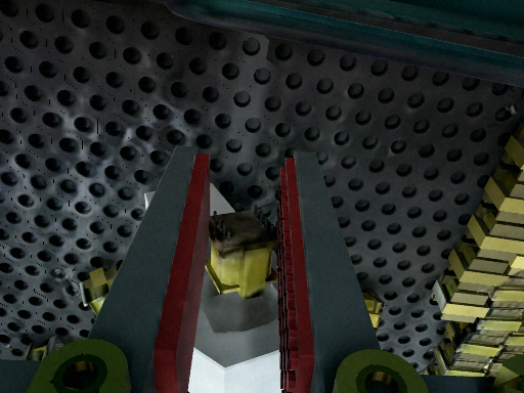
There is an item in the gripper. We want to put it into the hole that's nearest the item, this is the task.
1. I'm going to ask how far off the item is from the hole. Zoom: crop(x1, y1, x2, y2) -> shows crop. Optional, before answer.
crop(160, 143, 410, 393)
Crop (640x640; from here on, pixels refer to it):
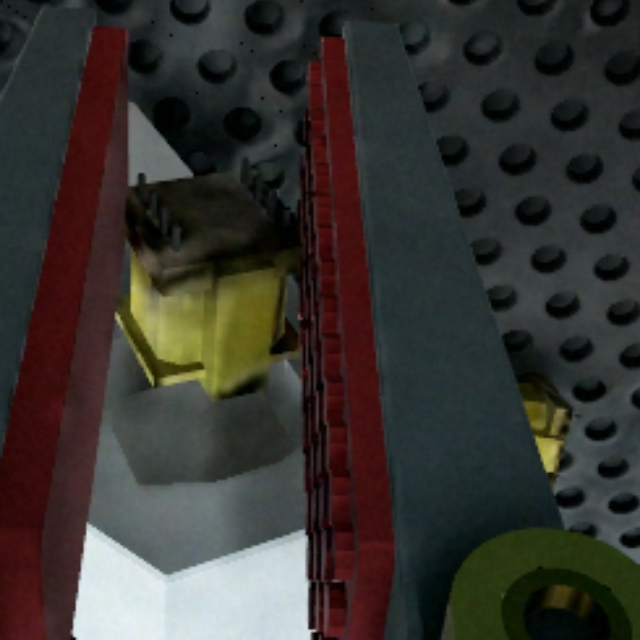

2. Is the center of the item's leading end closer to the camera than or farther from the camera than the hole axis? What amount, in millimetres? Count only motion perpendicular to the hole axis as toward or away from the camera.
closer, 5.4 mm

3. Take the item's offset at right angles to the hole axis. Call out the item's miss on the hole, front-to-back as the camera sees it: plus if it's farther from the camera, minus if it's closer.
-5.4 mm

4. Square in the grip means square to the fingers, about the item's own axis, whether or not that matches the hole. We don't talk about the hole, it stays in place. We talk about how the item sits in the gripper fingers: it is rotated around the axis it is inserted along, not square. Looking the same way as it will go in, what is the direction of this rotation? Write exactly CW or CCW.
CCW

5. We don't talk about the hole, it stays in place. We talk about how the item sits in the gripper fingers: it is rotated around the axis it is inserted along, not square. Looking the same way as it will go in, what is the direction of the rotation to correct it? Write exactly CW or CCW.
CW

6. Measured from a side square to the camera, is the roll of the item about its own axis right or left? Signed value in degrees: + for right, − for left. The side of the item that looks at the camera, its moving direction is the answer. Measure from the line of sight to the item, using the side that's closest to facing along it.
22

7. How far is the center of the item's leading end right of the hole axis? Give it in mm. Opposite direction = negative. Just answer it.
0.2

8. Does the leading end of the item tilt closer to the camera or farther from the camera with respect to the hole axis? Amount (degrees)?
closer, 8°

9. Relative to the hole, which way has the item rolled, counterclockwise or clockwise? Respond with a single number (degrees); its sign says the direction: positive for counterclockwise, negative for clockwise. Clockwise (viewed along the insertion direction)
-2
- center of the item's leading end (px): (205, 341)
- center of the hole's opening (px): (202, 392)
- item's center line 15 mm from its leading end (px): (212, 205)
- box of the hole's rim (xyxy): [85, 313, 322, 484]
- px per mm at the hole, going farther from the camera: 7.0
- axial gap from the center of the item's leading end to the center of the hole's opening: 12.3 mm
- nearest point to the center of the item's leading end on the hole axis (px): (204, 303)
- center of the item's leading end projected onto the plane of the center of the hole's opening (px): (202, 431)
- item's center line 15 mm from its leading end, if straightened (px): (209, 218)
